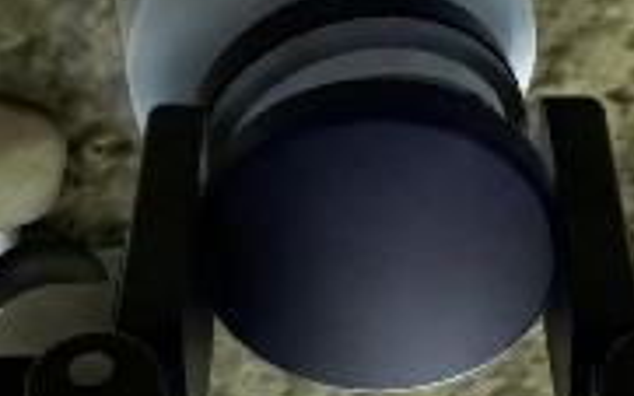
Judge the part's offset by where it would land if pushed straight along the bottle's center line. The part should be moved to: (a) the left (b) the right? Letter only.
b
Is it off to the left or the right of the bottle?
left
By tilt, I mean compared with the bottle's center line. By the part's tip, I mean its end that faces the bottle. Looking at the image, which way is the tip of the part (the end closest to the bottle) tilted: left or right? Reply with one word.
right
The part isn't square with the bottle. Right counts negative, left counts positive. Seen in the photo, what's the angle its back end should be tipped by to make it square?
-10°
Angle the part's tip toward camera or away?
toward
